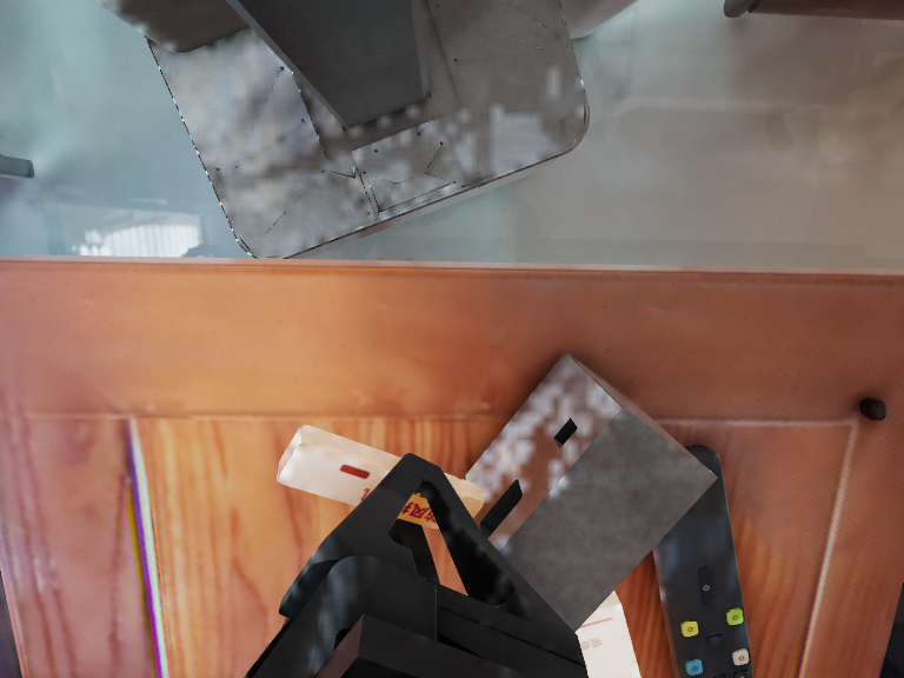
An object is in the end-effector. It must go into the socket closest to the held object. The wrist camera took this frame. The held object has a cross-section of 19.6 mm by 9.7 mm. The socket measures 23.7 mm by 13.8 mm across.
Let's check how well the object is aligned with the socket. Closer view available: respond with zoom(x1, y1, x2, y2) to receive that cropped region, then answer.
zoom(270, 320, 550, 600)
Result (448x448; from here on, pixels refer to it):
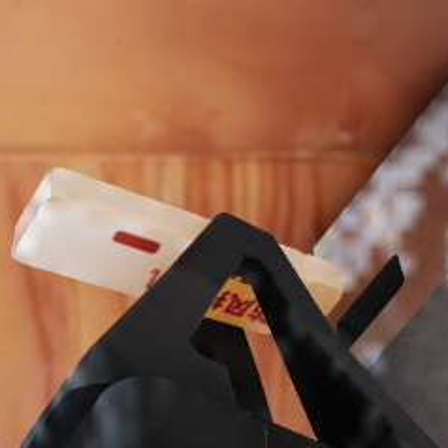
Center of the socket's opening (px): [368, 304]
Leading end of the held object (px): [321, 304]
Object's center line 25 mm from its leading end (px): [231, 275]
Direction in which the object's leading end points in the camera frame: [0.83, 0.40, 0.39]
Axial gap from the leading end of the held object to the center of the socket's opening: 6 mm
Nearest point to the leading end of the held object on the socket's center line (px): [349, 291]
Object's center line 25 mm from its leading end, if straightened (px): [236, 248]
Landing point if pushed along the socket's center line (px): [340, 317]

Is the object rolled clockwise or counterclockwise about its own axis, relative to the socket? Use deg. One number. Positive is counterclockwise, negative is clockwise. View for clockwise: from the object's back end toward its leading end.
-9

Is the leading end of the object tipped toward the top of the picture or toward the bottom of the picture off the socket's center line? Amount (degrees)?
13 degrees up

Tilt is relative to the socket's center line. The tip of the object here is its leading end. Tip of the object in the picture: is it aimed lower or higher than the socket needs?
higher

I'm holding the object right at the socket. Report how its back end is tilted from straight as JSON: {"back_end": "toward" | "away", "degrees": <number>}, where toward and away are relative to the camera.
{"back_end": "toward", "degrees": 13}

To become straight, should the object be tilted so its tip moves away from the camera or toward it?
It should be tilted so its tip moves toward the camera.

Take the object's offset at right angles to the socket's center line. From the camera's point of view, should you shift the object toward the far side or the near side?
The near side

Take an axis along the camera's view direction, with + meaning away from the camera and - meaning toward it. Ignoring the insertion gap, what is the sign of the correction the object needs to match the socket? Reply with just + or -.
-
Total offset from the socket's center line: 12 mm
